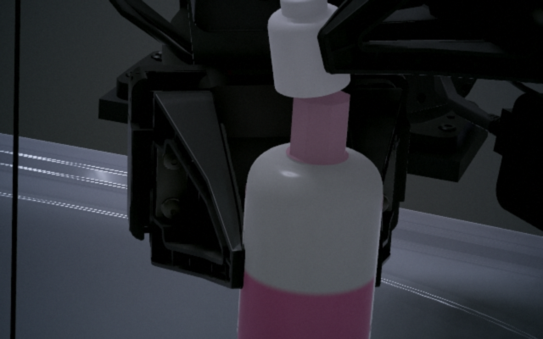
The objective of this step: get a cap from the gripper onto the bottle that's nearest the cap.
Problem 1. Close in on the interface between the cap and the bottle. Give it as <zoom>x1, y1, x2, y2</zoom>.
<zoom>240, 0, 400, 160</zoom>
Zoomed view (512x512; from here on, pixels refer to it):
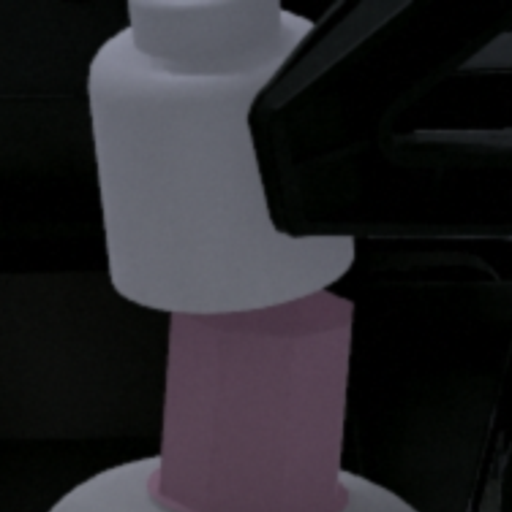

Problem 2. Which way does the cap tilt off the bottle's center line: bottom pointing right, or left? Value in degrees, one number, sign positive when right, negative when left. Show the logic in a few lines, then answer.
Bottom at [232, 264]
20 mm back along its center line: [211, 72]
If it were straight, that would be at [248, 67]
The difference has a component of 36.2 px left
At about 10.48 px/mm, that's 36.2 / 10.48 = 3.5 mm
Its upper end leans asin(3.5 / 20) = 10° that way, so its bottom points right
So: 10

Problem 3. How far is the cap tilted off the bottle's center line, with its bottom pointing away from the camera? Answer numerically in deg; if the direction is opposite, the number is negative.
5

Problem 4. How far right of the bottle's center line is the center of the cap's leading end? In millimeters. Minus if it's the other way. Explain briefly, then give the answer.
Bottom at [232, 264], bottle at [264, 306]
Gap along the axis ≈ 4.6 mm
Pushed straight on, it lands at [228, 308]
Its miss has a component of 35.0 px left
Scale that way ≈ 10.29 px/mm
Offset = 35.0 / 10.29 = 3.4 mm
So: -3.4
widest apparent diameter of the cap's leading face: 242 px
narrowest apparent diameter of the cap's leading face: 92 px
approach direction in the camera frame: [-0.07, 0.93, 0.36]
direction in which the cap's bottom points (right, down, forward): [0.11, 0.90, 0.42]
